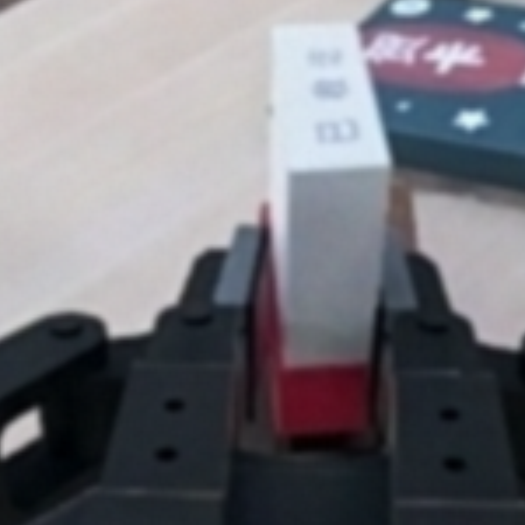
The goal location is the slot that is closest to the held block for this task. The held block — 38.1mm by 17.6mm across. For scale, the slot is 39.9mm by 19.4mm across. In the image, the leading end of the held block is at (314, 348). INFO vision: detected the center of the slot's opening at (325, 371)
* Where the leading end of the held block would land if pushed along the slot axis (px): (320, 370)

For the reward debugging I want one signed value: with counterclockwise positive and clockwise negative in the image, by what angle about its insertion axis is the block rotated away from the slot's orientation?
6°

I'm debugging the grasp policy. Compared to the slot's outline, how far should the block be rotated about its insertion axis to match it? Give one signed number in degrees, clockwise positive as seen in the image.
6°

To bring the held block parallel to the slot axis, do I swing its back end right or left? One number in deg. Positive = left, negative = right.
+10
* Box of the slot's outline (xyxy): [273, 297, 375, 455]

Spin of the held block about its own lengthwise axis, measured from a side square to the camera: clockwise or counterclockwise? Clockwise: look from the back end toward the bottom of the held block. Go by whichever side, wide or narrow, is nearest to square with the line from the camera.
Counterclockwise
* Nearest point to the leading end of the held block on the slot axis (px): (319, 349)

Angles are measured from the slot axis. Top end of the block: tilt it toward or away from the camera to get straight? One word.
away

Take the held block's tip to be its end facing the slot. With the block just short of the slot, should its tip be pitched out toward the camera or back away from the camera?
Out toward the camera
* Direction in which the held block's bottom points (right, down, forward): [0.01, 0.74, 0.67]

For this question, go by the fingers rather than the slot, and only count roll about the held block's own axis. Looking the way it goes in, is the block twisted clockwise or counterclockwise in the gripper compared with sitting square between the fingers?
It's twisted counterclockwise in the gripper.

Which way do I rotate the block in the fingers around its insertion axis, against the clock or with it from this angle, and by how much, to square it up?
With the clock, 7°
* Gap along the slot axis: 6.9 mm
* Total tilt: 14°
